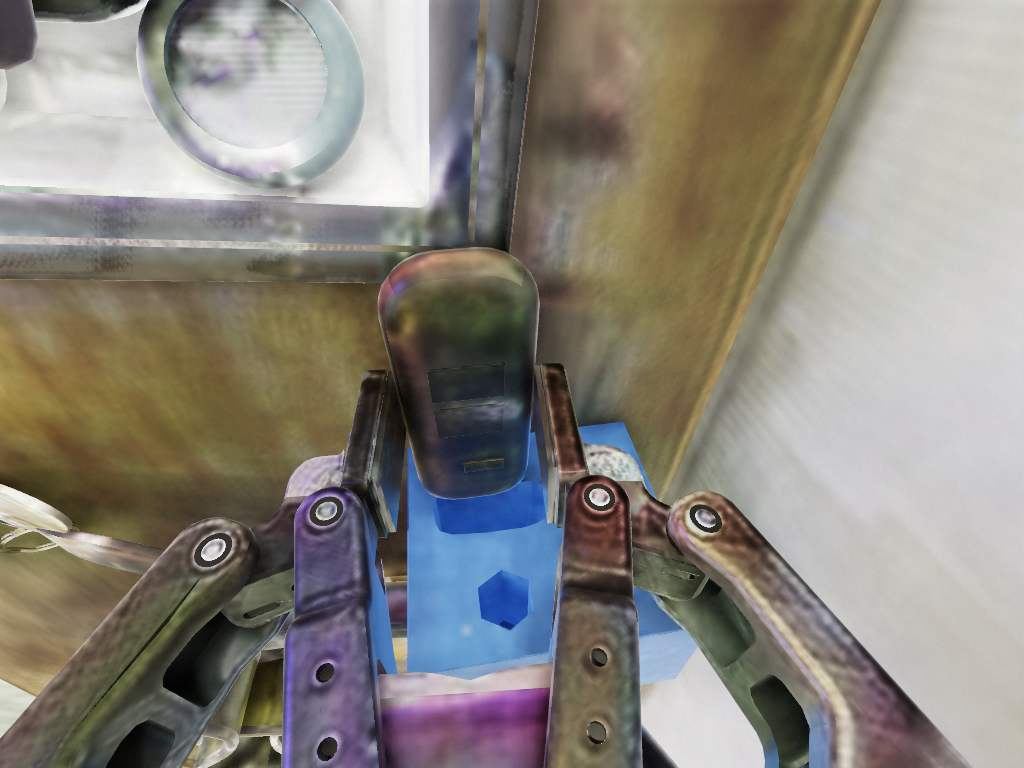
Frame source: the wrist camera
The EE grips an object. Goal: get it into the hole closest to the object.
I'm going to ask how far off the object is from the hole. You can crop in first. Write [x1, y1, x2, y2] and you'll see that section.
[330, 200, 770, 640]
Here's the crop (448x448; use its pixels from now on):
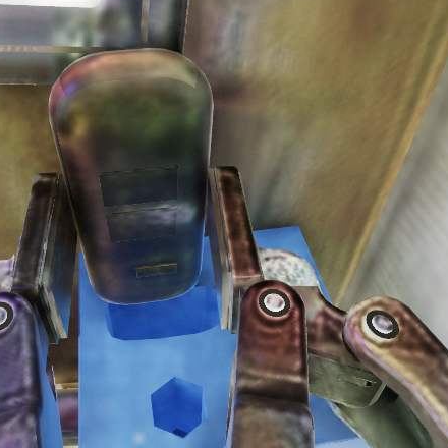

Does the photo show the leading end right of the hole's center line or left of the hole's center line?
left

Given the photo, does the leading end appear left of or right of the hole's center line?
left

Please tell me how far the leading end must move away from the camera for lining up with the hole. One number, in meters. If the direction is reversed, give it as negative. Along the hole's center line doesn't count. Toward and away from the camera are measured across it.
-0.0071

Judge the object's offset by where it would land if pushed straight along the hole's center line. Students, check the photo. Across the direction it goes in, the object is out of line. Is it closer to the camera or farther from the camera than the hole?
Farther

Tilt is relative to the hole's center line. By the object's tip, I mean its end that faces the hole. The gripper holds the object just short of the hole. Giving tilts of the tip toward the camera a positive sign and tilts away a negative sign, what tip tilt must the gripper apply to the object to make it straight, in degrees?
+6°

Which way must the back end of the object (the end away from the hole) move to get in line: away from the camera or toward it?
Away from the camera

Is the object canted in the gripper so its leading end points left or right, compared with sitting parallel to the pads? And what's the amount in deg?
0°

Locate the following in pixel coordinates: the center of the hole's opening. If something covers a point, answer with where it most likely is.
[165, 313]

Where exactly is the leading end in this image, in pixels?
[147, 291]

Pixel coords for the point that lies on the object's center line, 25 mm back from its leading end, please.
[143, 250]

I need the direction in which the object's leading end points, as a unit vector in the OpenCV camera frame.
[-0.01, 0.66, 0.75]

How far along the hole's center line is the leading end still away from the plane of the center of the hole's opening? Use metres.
0.0031 m

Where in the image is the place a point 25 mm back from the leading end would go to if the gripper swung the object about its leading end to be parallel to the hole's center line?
[143, 243]

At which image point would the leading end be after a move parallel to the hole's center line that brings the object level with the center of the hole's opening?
[148, 297]
